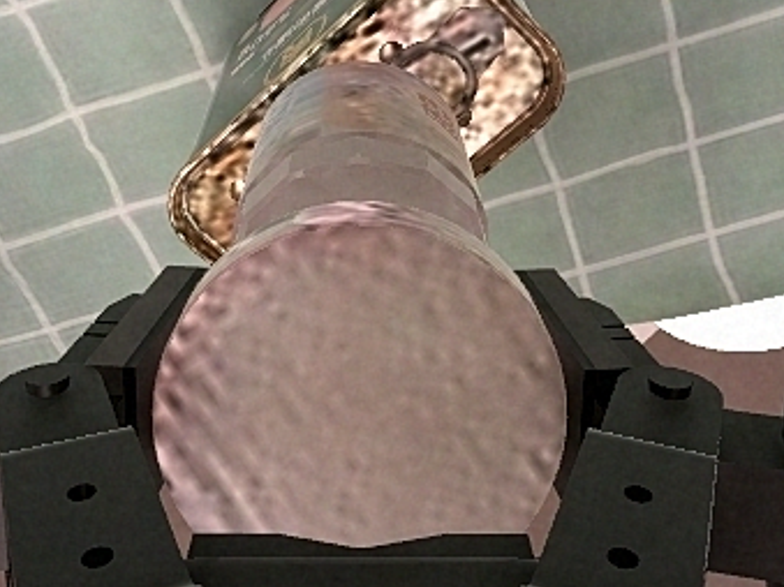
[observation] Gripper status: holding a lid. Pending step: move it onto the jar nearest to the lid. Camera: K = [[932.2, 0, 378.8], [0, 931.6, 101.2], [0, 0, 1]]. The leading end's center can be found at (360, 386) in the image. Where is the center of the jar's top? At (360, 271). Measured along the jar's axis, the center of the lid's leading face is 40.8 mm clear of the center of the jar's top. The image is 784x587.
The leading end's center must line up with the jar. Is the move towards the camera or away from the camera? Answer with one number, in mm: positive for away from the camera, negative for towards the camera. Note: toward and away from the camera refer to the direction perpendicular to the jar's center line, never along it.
9.6
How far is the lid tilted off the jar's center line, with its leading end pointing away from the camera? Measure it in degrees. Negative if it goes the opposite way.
16.0
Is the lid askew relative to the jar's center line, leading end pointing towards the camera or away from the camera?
away
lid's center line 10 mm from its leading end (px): (360, 421)
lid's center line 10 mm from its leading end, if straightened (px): (360, 439)
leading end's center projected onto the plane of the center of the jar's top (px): (359, 227)
